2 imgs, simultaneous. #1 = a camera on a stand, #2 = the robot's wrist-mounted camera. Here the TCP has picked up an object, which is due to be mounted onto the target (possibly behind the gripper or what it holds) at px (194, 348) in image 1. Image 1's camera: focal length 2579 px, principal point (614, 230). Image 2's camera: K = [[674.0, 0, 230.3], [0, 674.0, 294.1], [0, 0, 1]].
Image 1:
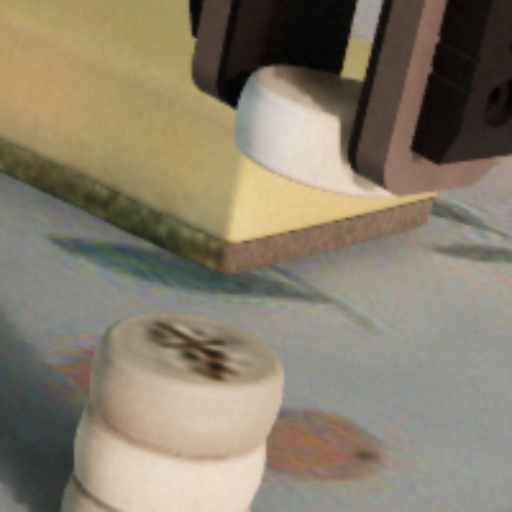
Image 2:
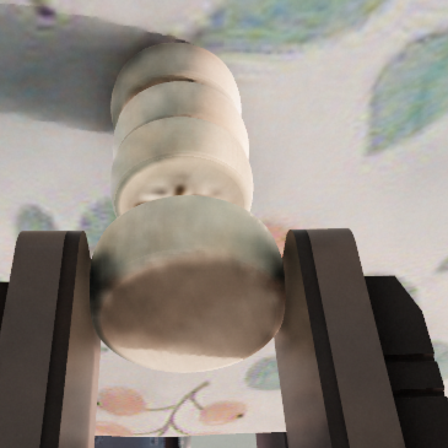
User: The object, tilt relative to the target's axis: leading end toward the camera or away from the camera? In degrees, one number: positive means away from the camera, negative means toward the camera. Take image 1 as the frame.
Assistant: -3

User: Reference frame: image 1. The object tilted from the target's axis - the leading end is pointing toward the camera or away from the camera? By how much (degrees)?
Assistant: toward, 3 deg

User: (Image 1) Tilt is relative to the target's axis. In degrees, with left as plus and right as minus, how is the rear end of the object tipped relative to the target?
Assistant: -3°

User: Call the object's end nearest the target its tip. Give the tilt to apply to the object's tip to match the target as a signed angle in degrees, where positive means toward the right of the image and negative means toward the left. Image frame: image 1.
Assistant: +3°

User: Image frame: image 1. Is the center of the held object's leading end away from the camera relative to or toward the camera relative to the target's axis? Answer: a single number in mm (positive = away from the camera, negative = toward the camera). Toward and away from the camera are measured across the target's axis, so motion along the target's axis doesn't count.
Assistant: 11.5

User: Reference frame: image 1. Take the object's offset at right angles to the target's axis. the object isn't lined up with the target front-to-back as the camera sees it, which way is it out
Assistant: back, away from the camera
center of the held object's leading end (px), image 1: (319, 166)
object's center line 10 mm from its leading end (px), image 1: (340, 95)
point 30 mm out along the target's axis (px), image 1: (241, 135)
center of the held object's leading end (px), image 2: (186, 260)
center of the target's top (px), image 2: (182, 208)
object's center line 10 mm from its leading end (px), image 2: (189, 320)
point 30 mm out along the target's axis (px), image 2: (187, 359)
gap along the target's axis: 24.3 mm
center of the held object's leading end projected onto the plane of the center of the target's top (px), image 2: (182, 136)
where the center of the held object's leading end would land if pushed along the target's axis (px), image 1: (281, 332)
